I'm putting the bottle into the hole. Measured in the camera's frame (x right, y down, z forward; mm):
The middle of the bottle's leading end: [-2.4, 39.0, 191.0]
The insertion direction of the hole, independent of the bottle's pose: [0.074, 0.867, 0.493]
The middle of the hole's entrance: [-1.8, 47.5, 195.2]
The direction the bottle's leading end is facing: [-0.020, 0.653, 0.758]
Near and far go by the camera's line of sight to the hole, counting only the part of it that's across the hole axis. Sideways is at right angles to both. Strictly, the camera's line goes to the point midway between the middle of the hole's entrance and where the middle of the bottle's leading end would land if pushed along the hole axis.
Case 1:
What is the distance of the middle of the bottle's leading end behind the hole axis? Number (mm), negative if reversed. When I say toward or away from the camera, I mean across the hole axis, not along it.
1
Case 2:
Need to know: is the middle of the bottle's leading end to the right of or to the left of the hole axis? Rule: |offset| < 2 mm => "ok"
ok
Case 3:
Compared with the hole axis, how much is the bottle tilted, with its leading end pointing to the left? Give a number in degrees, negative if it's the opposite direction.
3.5
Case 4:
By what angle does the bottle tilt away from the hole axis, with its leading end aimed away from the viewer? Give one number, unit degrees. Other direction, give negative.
20.0
